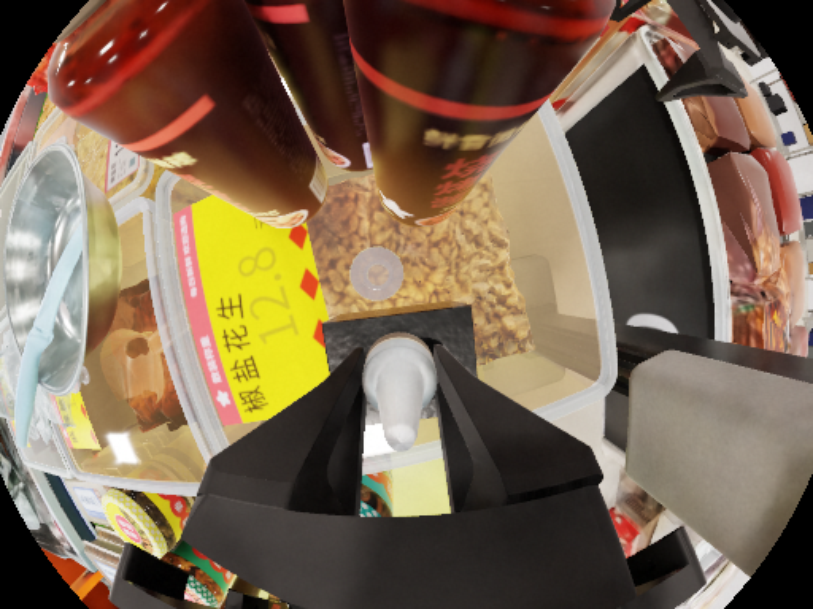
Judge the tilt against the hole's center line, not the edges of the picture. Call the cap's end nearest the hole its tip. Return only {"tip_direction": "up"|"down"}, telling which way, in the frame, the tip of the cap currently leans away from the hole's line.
{"tip_direction": "up"}
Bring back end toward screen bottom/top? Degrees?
Toward screen top, 4°
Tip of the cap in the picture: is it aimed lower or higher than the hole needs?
higher
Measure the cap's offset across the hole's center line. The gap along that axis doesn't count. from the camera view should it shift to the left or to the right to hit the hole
to the right
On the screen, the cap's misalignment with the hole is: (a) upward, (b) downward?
(a) upward
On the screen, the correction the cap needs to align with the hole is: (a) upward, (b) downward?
(b) downward
